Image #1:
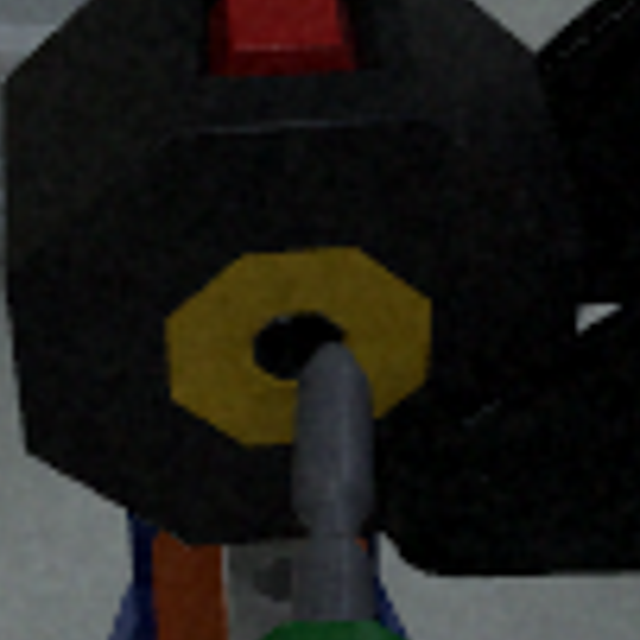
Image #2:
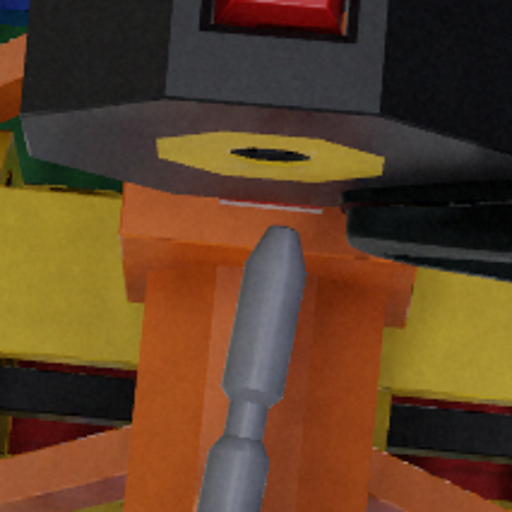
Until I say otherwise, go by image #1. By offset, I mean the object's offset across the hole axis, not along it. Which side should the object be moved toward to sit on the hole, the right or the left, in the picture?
left
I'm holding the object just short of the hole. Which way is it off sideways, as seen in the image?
Right.
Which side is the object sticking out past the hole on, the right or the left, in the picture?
right
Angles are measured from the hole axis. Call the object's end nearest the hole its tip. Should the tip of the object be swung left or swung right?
It should be swung left.
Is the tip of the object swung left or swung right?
It's swung right.
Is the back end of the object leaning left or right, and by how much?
Left, 7°
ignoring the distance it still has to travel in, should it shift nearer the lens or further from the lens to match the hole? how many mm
further from the lens, 6.8 mm
